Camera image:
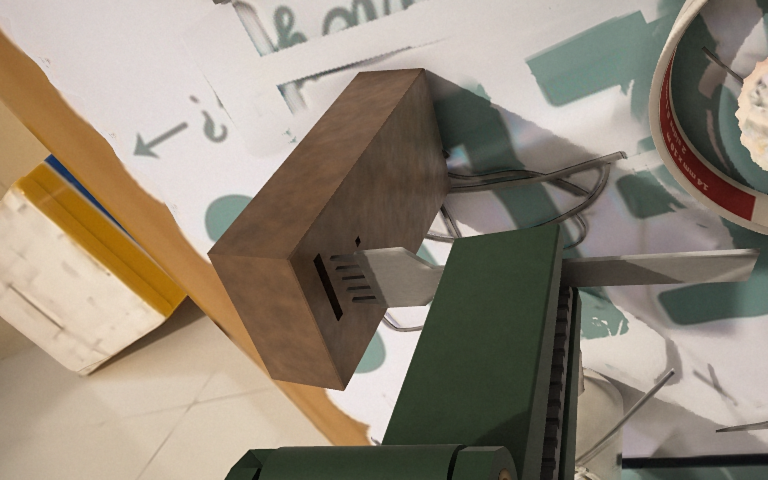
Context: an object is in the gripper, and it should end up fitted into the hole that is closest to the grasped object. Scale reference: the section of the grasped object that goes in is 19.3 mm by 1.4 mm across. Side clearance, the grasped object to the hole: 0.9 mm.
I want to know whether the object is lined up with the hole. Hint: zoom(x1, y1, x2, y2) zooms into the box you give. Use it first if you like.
zoom(300, 210, 490, 400)
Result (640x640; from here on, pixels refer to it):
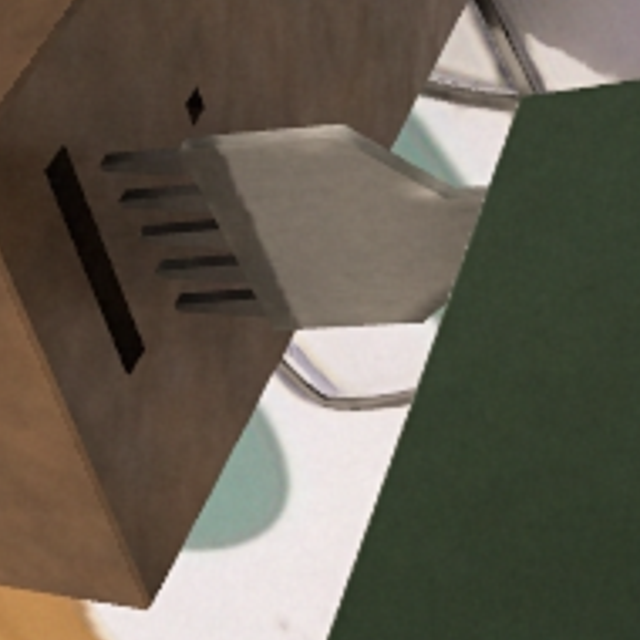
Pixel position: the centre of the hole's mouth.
(96, 264)
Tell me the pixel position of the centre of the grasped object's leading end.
(138, 235)
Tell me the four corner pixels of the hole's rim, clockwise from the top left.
(63, 142), (145, 348), (128, 378), (44, 171)
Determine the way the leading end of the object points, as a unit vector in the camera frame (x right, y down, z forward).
[-0.86, 0.06, 0.51]
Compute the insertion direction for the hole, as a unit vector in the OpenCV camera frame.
[-0.90, -0.05, 0.44]
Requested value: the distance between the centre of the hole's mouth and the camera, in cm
17.6 cm
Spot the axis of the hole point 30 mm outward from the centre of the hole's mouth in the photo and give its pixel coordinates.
(471, 299)
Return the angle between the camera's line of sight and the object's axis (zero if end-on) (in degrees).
56 degrees
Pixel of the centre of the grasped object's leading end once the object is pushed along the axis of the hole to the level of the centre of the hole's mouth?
(121, 233)
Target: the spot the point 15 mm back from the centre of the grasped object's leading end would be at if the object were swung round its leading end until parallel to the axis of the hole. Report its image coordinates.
(317, 250)
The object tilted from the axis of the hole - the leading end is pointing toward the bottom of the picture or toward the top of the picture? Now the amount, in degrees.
down, 6 degrees
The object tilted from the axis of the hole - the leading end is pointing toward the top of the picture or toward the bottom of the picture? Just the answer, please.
down
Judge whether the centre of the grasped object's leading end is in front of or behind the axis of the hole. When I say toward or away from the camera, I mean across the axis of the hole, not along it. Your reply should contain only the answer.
behind
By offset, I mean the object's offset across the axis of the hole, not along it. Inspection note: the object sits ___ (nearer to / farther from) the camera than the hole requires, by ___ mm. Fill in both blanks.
Farther from, 3.2 mm
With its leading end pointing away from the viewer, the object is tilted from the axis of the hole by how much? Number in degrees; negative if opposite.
+5
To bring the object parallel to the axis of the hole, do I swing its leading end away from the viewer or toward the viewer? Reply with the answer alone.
toward
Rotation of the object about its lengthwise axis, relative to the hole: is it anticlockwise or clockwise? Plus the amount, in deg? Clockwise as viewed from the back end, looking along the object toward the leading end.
anticlockwise, 3 degrees
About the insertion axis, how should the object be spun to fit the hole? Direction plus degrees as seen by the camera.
CW 3°
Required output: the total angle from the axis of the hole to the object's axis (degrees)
8 degrees
